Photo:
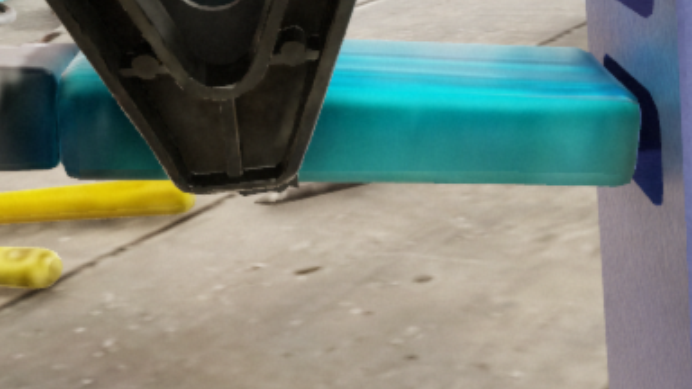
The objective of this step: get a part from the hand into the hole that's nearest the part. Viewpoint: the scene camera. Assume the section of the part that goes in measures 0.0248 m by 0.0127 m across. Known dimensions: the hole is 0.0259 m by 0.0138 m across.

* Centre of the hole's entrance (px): x=630, y=126
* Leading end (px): x=618, y=115
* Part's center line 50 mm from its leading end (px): x=205, y=110
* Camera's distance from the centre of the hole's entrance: 14.3 cm
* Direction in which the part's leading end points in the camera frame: [1.00, 0.01, 0.01]
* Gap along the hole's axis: 1.1 mm
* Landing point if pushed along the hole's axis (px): x=627, y=115
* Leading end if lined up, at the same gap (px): x=621, y=127
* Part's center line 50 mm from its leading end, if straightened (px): x=210, y=155

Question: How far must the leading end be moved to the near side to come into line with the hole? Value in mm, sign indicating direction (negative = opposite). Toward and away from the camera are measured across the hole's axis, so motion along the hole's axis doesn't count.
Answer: 0.9

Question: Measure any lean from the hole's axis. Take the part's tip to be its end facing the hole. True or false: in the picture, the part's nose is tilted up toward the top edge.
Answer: False

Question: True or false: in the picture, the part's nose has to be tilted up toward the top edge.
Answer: True

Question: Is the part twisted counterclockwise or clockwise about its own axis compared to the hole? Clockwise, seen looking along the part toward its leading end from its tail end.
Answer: Clockwise

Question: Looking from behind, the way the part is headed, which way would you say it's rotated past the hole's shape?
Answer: Clockwise.

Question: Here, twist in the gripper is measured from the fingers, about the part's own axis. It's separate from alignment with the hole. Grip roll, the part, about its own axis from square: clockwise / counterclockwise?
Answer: Counterclockwise

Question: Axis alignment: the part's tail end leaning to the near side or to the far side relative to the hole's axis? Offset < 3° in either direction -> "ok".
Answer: Near side

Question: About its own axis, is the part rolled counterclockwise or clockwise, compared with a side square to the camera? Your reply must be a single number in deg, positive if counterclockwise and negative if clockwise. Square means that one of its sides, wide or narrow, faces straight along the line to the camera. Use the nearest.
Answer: -18
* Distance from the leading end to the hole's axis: 1.7 mm
